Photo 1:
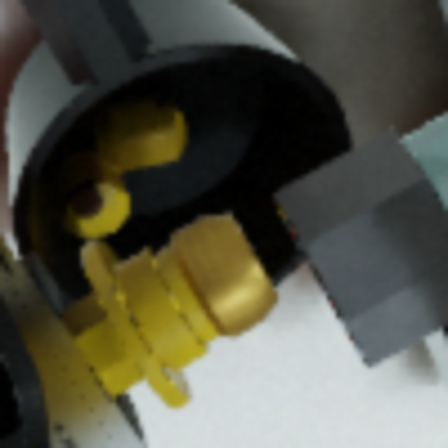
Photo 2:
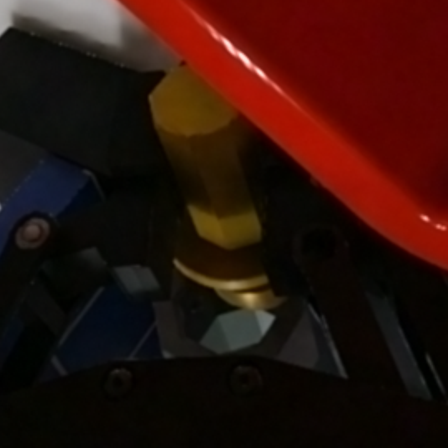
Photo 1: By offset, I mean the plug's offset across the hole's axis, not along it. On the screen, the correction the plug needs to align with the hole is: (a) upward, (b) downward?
(b) downward

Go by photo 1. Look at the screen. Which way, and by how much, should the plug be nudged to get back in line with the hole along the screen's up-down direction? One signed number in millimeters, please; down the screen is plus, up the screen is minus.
+7.8 mm

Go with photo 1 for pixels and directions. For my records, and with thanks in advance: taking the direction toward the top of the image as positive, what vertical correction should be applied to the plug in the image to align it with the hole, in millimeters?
-7.8 mm

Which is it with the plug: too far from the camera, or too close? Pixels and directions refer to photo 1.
Too close to the camera, 0.7 mm.

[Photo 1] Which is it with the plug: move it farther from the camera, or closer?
Move it farther from the camera, 0.7 mm.
